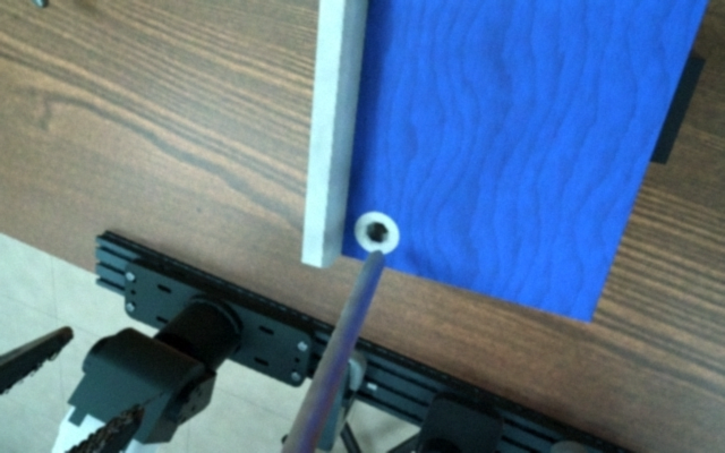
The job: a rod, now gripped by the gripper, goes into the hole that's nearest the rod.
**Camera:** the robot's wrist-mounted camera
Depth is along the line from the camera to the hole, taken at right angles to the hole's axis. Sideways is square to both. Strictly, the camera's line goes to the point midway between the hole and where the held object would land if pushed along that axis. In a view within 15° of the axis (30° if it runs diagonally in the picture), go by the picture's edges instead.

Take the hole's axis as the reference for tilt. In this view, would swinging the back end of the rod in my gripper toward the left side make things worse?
No
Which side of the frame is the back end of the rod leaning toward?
Right
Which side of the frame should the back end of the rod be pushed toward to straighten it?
Left
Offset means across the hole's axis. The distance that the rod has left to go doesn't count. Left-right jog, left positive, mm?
5.0 mm
